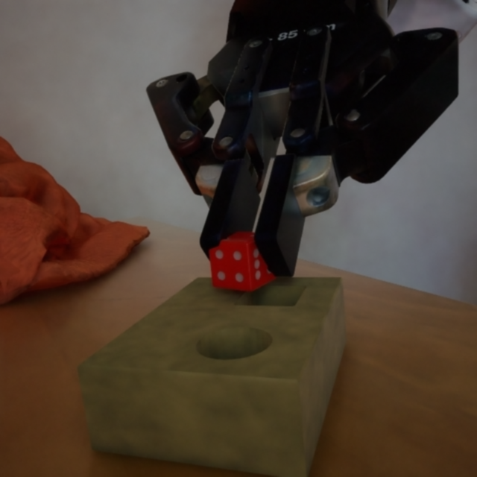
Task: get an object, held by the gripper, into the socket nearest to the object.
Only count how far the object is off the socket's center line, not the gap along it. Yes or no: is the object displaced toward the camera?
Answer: No
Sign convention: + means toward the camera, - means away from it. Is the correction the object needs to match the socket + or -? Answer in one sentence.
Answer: The correction is +.
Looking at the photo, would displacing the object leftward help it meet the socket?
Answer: No
